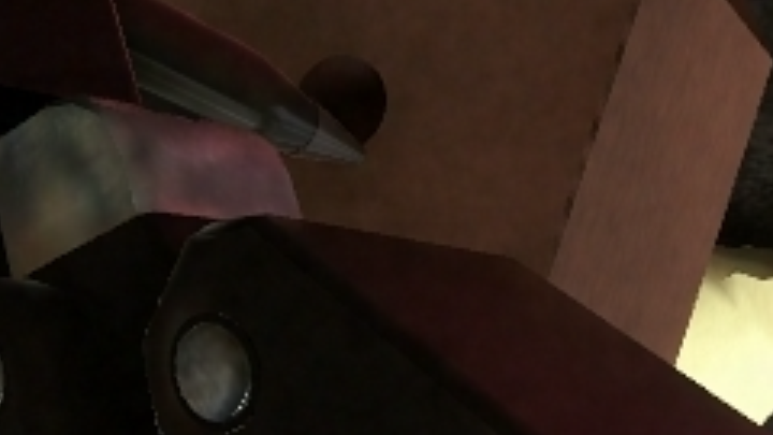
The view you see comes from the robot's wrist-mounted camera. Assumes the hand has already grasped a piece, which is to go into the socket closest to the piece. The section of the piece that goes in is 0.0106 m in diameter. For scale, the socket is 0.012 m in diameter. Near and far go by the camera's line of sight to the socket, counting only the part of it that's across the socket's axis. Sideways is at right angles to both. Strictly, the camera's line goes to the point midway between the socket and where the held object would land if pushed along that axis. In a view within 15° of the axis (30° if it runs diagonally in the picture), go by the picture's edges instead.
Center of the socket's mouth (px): (339, 103)
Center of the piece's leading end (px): (357, 154)
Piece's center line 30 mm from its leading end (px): (151, 56)
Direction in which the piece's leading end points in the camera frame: [0.74, 0.38, 0.56]
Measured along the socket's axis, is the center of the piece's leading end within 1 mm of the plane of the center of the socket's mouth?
No
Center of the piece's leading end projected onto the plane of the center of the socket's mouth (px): (414, 182)
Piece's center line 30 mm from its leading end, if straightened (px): (219, 88)
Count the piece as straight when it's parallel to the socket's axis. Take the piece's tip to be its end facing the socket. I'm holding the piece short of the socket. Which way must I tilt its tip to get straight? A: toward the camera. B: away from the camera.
B
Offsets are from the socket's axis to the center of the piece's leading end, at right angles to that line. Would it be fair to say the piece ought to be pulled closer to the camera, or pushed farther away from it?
pushed
